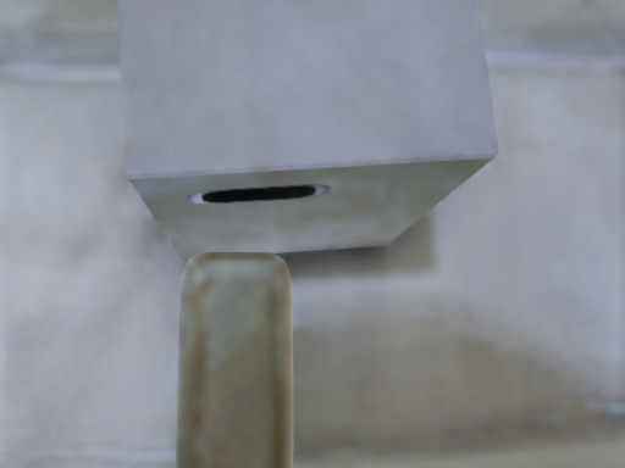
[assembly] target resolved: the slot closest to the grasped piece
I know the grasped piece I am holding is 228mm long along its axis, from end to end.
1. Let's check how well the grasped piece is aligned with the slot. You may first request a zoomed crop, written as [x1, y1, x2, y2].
[0, 118, 350, 468]
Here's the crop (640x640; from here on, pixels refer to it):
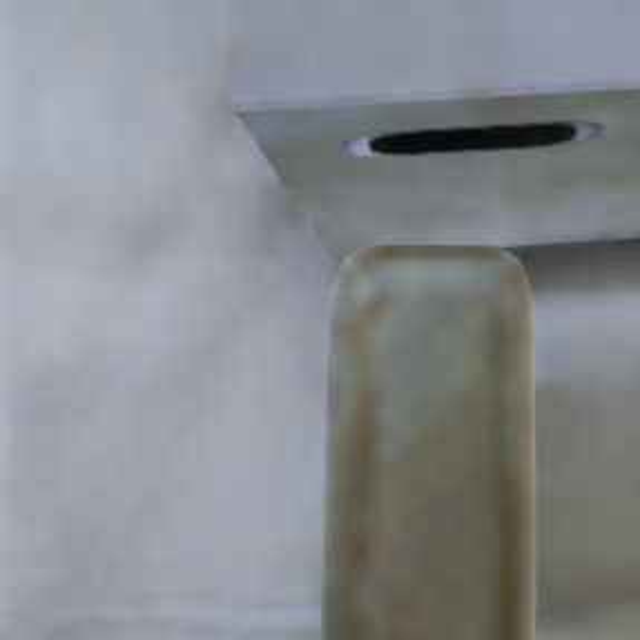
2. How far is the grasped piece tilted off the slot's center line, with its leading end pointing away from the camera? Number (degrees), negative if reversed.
0
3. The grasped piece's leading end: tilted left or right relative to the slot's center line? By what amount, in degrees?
5° right
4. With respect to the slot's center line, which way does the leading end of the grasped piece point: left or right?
Right
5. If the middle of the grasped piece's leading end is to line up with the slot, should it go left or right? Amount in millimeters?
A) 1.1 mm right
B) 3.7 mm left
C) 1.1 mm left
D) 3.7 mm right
D
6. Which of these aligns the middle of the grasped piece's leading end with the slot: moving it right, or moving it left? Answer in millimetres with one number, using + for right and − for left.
3.7
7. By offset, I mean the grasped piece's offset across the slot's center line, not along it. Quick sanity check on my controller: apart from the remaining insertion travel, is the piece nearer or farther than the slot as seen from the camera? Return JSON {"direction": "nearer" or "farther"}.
{"direction": "nearer"}
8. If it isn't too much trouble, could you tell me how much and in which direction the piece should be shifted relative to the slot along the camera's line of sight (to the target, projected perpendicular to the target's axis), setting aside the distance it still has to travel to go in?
10.3 mm away from the camera
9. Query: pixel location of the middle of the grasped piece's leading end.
(433, 246)
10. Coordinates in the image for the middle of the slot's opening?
(474, 139)
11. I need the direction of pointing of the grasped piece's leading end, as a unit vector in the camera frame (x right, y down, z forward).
[0.00, -0.98, 0.17]
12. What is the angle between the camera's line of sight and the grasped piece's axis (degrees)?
82
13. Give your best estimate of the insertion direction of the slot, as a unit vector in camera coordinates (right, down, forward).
[-0.08, -0.98, 0.16]
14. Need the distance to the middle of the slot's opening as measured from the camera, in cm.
10.8 cm
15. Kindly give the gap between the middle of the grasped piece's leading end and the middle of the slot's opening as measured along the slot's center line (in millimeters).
10.1
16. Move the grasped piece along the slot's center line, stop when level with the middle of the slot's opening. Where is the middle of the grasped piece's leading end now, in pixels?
(424, 112)
